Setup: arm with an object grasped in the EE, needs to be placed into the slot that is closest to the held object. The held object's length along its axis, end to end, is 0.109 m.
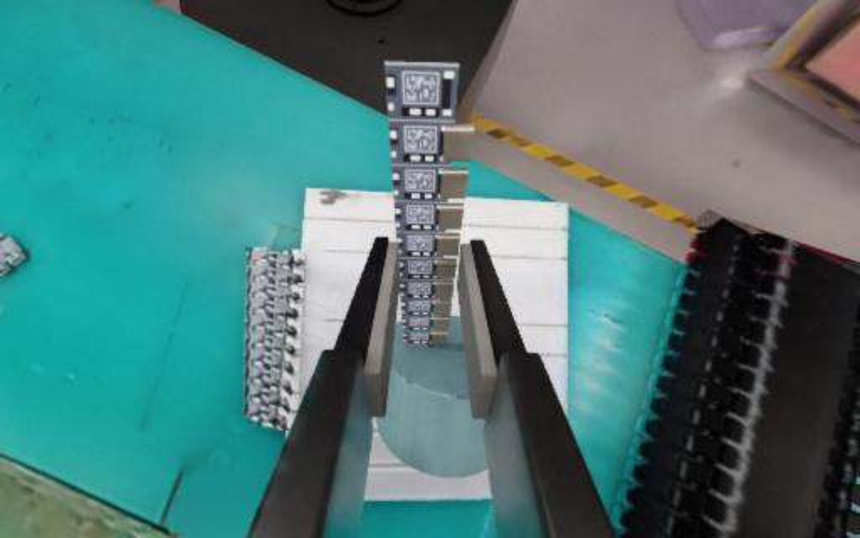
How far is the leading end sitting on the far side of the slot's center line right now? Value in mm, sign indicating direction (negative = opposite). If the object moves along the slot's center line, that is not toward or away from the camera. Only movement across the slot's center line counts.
-1.9

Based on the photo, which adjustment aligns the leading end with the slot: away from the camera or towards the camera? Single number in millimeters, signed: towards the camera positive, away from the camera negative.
-1.9

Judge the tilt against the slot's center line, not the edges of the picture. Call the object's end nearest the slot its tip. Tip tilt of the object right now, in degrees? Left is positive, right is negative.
-2°

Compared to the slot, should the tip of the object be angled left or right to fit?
Left.

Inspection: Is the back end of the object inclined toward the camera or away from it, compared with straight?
The back end is inclined 28° toward the camera.

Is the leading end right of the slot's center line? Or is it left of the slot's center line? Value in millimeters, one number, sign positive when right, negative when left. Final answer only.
-13.0

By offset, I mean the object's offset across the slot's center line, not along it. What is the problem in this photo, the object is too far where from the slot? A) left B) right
A
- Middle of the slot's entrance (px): [453, 346]
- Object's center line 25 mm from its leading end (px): [425, 310]
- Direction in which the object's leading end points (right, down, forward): [-0.01, 0.69, 0.73]
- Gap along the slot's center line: 1.1 mm
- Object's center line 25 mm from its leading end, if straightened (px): [430, 292]
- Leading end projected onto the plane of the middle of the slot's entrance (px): [424, 345]
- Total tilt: 28°
